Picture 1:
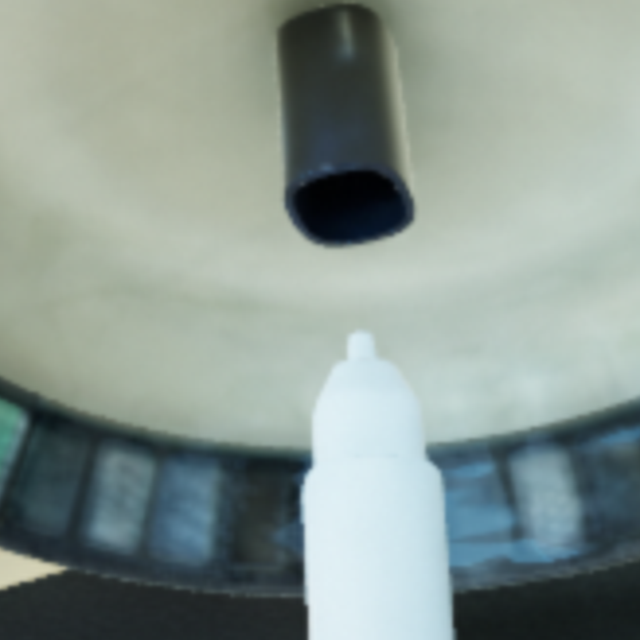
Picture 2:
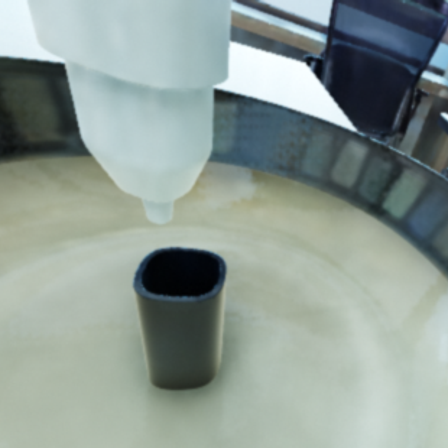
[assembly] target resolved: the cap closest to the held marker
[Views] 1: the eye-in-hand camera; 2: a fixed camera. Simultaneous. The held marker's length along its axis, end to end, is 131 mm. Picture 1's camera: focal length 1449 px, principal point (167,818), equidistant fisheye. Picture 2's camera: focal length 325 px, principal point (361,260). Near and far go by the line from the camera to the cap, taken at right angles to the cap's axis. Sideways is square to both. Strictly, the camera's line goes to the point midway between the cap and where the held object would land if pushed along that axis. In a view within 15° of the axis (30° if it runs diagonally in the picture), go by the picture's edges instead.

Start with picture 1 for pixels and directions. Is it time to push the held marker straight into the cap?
No. Shift the held marker 7.0 mm to the near side. Then guide it straight in.

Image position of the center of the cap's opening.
(350,206)

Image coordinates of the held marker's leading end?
(360,334)

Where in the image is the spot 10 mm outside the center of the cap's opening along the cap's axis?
(354,259)

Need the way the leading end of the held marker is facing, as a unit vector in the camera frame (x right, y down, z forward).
[0.00, -0.96, 0.28]

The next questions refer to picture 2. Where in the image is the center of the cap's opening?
(183,272)

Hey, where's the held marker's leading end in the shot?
(160,221)

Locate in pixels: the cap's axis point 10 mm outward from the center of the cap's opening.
(182,237)

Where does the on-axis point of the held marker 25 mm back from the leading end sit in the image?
(145,62)

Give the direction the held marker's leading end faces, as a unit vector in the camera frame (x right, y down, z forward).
[-0.29, 0.75, 0.60]

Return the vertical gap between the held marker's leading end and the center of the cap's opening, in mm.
18.2 mm

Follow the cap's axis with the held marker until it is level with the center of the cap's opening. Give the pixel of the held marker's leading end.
(166,293)

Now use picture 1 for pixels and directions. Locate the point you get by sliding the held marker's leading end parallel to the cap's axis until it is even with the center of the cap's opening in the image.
(352,236)

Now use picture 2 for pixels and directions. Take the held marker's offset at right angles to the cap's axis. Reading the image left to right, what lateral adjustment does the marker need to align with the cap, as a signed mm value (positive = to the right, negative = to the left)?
+3.4 mm

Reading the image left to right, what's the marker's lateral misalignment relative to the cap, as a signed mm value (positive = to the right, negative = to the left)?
-3.4 mm

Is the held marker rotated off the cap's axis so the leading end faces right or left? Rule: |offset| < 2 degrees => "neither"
neither
